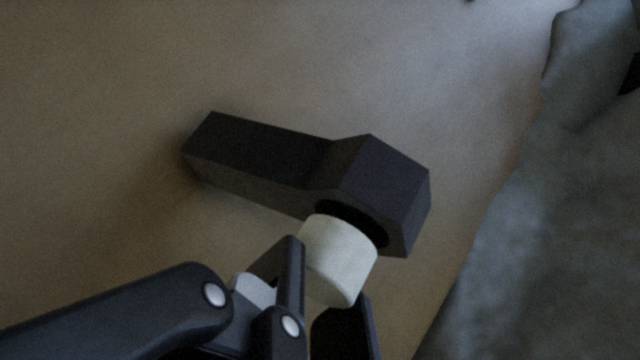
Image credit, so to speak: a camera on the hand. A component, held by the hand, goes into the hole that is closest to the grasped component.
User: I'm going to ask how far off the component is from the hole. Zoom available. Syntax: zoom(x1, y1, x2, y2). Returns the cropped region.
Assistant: zoom(260, 150, 430, 320)
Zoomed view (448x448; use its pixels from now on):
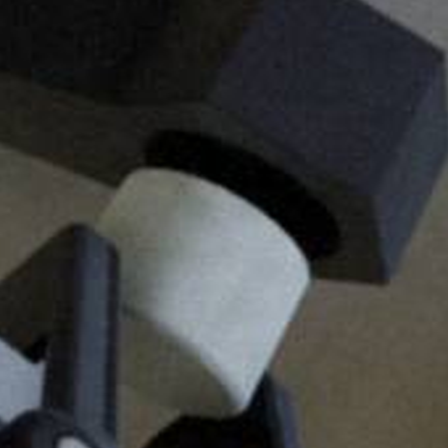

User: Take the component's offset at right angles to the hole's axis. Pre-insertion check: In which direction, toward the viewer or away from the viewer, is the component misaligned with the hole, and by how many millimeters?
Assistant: Toward the viewer, 9 mm

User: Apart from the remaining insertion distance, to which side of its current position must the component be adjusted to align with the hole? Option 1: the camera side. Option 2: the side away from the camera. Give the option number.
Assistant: 2
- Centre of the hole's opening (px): (239, 197)

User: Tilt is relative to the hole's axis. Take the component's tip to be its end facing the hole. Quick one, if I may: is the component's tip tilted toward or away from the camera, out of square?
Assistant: Away
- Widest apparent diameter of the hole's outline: 221 px
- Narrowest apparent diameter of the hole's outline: 83 px
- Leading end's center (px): (213, 235)
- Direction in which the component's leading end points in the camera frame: [0.47, -0.73, 0.49]
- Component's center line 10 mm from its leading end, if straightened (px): (175, 303)
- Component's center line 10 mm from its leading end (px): (175, 301)
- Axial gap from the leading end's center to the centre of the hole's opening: 10 mm
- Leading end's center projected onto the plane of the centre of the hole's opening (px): (247, 172)
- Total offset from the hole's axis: 9 mm
